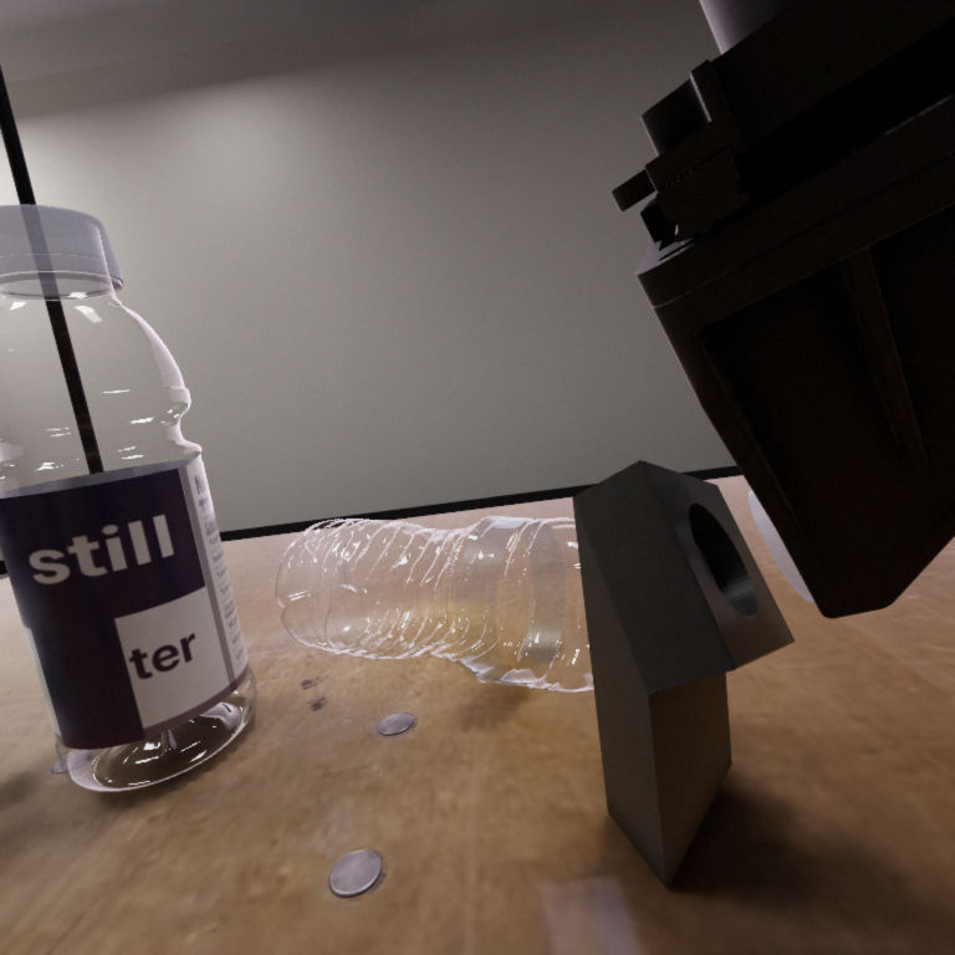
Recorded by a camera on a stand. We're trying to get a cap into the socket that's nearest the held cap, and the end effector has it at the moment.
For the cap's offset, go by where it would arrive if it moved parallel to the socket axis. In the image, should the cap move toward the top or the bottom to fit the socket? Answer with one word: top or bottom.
top
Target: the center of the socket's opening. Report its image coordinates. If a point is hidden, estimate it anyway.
(723, 558)
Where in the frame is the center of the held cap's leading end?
(781, 544)
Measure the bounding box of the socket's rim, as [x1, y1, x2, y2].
[688, 503, 757, 619]
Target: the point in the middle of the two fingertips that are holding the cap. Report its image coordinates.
(841, 562)
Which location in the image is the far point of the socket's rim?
(738, 553)
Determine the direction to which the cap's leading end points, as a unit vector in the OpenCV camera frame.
[-0.70, 0.46, 0.55]
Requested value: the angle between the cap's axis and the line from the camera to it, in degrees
79°
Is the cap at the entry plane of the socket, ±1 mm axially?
no
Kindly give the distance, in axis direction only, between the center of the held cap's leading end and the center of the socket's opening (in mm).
12.8 mm
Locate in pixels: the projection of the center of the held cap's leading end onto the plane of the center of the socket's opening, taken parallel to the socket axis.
(729, 565)
